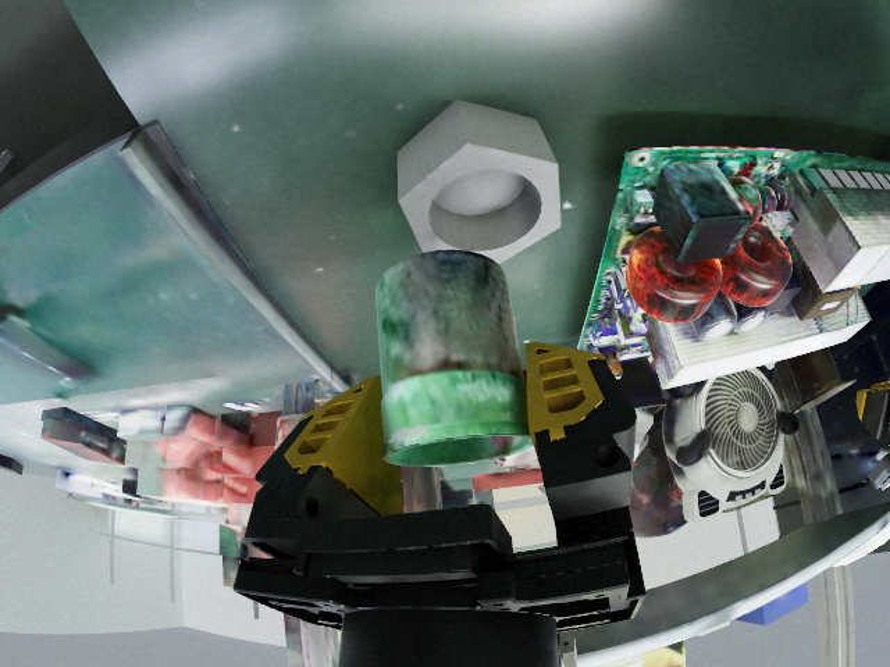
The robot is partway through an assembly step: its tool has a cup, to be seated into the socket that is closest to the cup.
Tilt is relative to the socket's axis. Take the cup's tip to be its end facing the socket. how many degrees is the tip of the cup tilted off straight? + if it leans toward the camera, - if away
+2.0°
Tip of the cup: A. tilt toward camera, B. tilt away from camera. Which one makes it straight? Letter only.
B
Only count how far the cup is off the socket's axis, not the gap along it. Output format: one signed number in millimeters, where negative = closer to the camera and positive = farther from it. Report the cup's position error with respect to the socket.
-6.2
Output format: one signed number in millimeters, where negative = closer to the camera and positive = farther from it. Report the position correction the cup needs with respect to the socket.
6.2
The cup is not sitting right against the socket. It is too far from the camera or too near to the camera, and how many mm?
Too near to the camera, by 6.2 mm.
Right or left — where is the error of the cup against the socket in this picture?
Left
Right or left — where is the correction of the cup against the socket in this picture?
Right
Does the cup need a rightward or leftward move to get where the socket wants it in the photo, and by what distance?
Rightward, 26.4 mm
